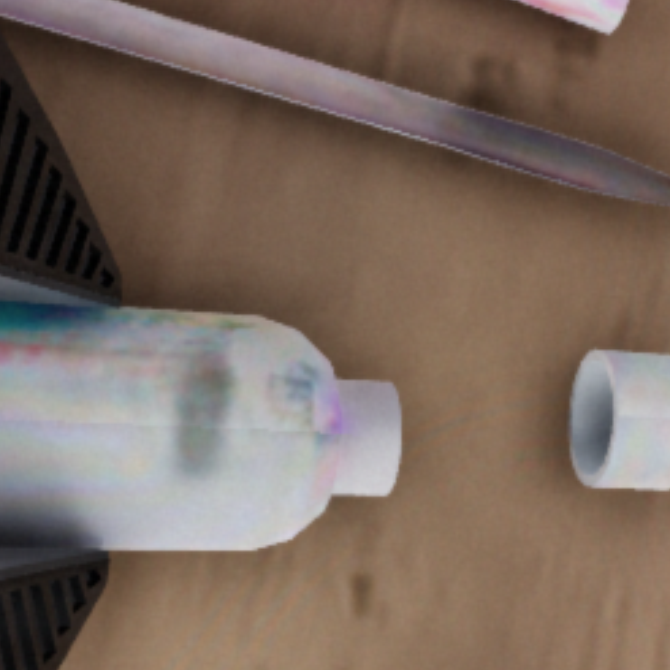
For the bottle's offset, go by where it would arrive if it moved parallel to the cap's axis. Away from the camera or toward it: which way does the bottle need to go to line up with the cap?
away
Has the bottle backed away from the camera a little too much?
No
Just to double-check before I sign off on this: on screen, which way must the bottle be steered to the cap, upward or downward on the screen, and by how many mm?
Upward, 4.4 mm
